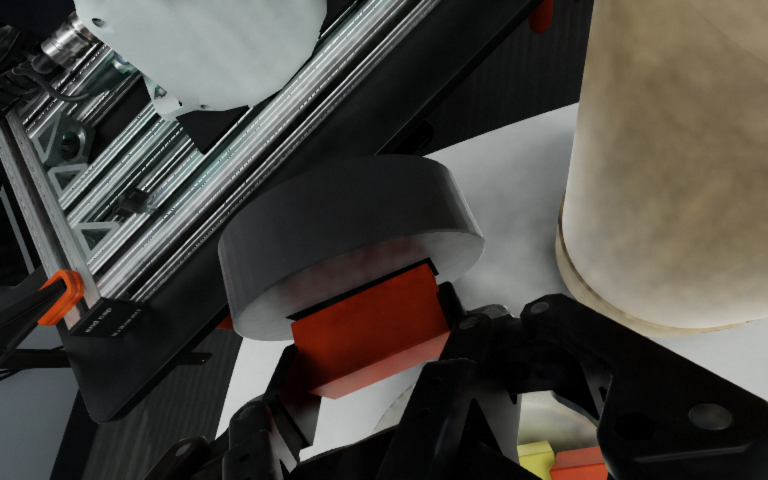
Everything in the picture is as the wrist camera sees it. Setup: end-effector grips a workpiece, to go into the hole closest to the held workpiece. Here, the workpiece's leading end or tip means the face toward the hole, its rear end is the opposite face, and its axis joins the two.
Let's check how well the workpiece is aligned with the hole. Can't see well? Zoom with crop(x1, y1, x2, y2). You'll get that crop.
crop(250, 200, 530, 480)
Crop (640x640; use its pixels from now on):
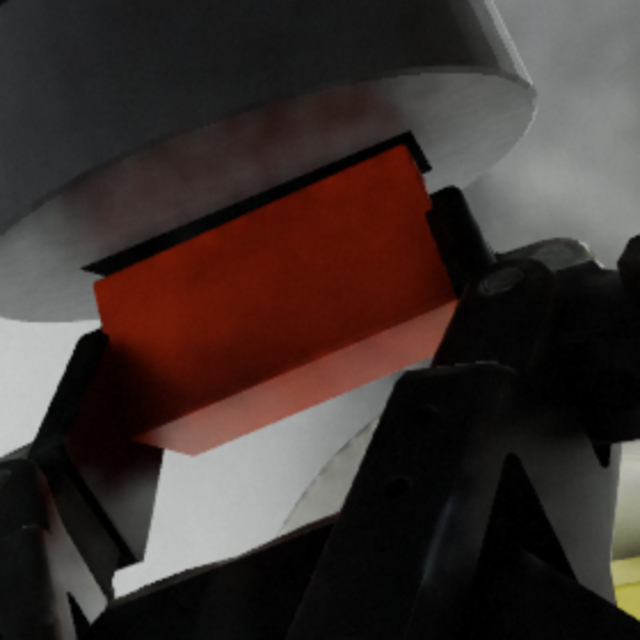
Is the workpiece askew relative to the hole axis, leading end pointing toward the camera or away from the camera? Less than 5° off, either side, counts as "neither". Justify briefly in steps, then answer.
If it were straight, the workpiece would be seen about 76° from end-on
It's seen about 66° from end-on
Its rear end leans 76 - 66 = 10° toward the camera, so its leading end points away from the camera
=> Away
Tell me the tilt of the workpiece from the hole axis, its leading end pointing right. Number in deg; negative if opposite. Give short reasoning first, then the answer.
Leading end at (270, 236)
20 mm back along its center line: (304, 340)
If it were straight, that would be at (306, 343)
The difference has a component of 0.8 px left
At about 5.86 px/mm, that's 0.8 / 5.86 = 0.1 mm
Its rear end leans asin(0.1 / 20) = 0° that way
=> 0
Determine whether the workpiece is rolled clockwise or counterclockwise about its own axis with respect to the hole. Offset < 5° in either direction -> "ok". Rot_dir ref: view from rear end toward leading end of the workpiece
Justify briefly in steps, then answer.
Across its leading end, its midline runs from (125, 300) to (420, 169)
Matched to the hole, that would run from (125, 300) to (420, 169)
So it's rolled about 0°
=> ok
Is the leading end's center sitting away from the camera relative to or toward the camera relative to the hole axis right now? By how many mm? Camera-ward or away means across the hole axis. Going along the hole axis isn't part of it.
2.2 mm toward
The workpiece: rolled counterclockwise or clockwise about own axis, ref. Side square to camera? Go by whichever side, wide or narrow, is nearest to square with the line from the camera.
Counterclockwise
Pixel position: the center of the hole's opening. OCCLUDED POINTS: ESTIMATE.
(265, 216)
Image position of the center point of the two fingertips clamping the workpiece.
(287, 294)
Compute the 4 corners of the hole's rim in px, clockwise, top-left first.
(78, 269), (410, 129), (433, 170), (147, 288)
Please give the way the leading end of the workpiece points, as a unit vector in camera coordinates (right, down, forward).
[-0.31, -0.80, 0.52]
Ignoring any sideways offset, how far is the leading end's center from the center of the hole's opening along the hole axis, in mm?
4.4 mm
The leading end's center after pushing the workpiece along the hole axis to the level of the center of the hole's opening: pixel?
(262, 214)
